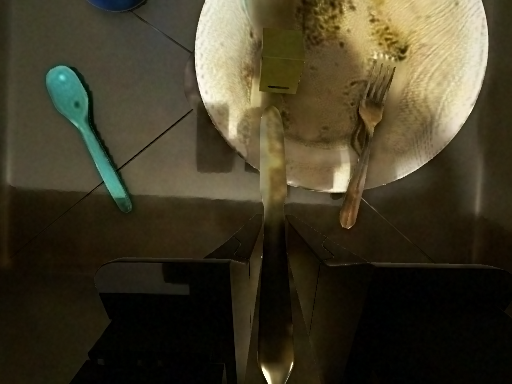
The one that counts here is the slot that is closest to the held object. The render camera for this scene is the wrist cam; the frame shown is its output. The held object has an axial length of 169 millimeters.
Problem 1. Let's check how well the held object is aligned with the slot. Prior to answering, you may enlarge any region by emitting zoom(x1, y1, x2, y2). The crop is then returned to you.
zoom(200, 60, 310, 170)
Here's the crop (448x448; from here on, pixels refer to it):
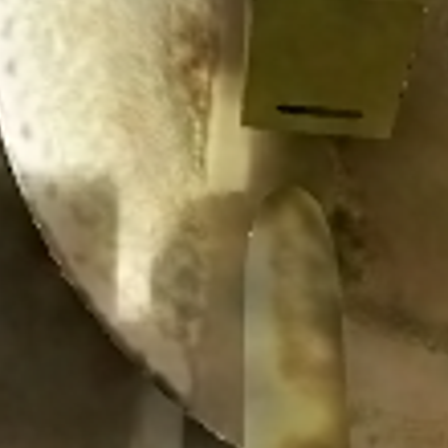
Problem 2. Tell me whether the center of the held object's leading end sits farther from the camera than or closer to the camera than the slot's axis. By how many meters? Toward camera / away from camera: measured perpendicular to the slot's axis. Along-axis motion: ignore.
0.0018 m closer
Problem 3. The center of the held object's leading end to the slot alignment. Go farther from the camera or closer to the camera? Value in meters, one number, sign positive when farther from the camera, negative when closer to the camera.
0.0018
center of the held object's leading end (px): (290, 186)
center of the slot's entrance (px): (319, 112)
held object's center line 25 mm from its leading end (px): (291, 283)
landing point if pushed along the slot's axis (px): (289, 106)
